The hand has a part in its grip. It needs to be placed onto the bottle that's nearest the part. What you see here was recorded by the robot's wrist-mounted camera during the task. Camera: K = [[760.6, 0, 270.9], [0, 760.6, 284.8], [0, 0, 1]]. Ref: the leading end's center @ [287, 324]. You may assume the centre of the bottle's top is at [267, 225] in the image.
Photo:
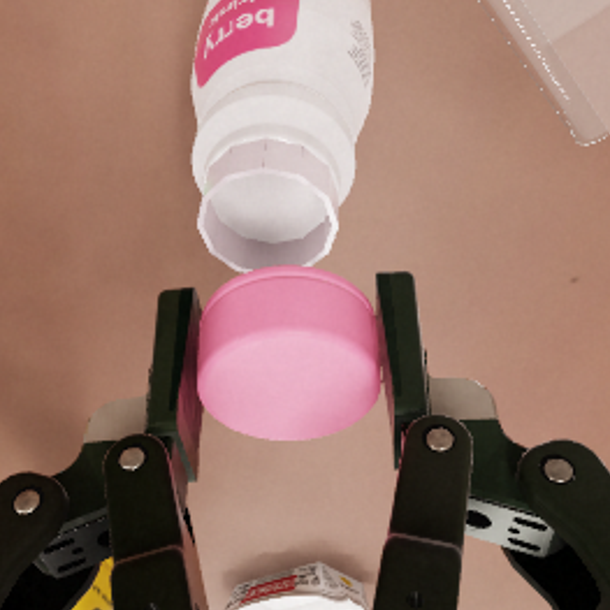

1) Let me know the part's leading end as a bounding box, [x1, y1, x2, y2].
[200, 262, 375, 376]

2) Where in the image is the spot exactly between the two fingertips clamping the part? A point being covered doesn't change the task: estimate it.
[287, 304]

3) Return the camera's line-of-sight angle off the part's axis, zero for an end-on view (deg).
49 degrees

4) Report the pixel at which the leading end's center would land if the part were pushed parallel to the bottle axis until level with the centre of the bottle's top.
[292, 257]

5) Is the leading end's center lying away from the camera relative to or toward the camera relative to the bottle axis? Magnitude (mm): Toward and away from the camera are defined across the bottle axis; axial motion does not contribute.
Away, 9.4 mm

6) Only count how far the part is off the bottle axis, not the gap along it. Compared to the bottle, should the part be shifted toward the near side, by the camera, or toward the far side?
Toward the near side, 9.4 mm.

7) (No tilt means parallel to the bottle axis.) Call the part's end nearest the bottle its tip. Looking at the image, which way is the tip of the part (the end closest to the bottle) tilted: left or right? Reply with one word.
left

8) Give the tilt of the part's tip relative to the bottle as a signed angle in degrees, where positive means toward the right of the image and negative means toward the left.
-4°

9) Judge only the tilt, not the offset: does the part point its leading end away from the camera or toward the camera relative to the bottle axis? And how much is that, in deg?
Toward, 2 degrees

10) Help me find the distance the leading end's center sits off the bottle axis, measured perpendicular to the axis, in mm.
11.6 mm
